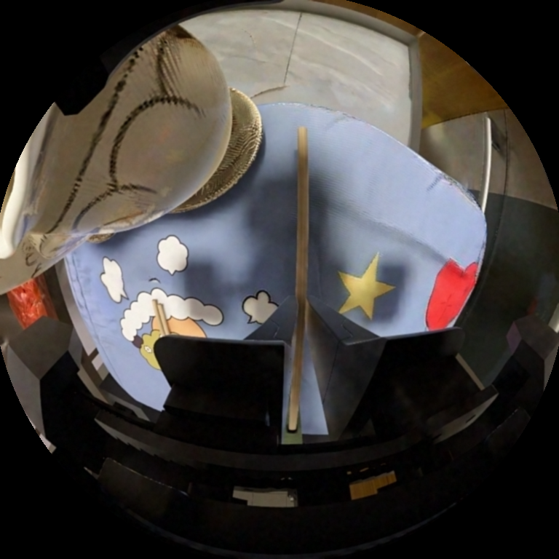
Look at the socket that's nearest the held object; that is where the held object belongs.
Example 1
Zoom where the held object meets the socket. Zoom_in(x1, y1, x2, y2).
zoom_in(240, 370, 340, 470)
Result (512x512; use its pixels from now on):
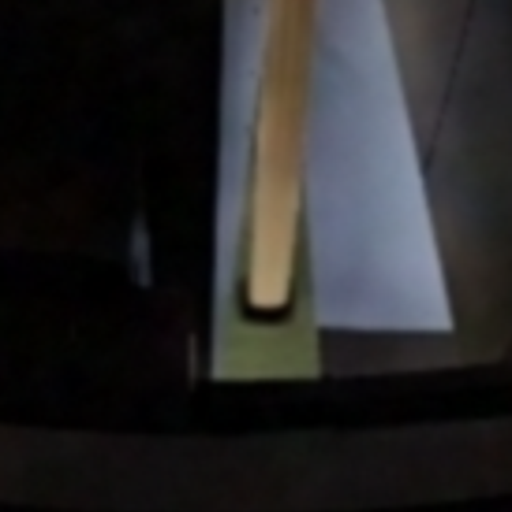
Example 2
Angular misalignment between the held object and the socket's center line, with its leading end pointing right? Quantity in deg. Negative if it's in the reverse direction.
7
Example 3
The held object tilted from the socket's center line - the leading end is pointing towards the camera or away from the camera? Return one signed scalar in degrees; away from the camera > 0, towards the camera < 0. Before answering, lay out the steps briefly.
Leading end at [268, 293]
50 mm back along its center line: [282, 125]
If it were straight, that would be at [315, 160]
The difference has a component of 27.2 px away from the camera
At about 5.73 px/mm, that's 27.2 / 5.73 = 4.7 mm
Its back end leans asin(4.7 / 50) = 5° that way, so its leading end points towards the camera
So: -5
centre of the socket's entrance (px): [265, 300]
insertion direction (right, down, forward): [-0.08, 0.91, 0.41]
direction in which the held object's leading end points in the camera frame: [0.00, 0.96, 0.29]
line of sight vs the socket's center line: 24°
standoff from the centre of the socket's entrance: 1.5 mm
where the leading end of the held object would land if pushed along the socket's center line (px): [266, 296]
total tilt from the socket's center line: 9°
